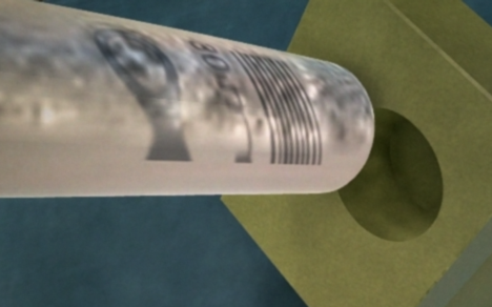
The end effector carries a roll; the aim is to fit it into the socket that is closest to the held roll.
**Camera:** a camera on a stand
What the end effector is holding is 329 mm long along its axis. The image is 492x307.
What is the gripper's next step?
Tilt the roll's back end 13 degrees down in the image and 5 degrees away from the camera, pivoting on its leading end. Shift the roll 17 mm down in the image and 9 mm toward the camera. Then guide it straight in.

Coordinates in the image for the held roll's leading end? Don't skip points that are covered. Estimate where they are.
(327, 128)

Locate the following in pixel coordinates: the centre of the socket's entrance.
(384, 176)

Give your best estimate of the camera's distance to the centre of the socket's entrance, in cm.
19.1 cm

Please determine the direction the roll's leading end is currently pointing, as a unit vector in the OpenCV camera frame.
[0.66, -0.02, 0.75]

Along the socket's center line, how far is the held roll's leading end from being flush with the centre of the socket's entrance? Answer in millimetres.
6 mm

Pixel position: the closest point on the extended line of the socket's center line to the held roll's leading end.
(369, 182)

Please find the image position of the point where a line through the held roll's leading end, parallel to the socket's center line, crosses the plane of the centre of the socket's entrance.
(342, 124)
